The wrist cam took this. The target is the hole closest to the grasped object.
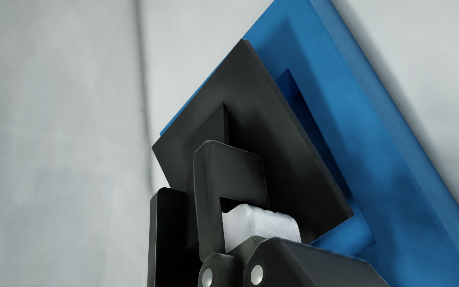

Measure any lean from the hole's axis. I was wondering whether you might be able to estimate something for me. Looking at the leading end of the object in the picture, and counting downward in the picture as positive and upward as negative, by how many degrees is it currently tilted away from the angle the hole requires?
-9°

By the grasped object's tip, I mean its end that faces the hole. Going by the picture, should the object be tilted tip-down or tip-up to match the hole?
tip-down

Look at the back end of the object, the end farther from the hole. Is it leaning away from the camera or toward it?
Toward it

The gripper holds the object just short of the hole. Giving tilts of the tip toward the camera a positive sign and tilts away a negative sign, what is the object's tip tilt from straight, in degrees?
-4°

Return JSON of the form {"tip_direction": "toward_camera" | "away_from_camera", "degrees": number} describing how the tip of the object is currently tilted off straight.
{"tip_direction": "away_from_camera", "degrees": 4}

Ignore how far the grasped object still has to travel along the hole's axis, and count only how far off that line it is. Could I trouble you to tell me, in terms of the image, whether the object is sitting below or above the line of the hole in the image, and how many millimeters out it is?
Above, 7 mm

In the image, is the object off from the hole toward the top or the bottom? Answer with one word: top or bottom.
top
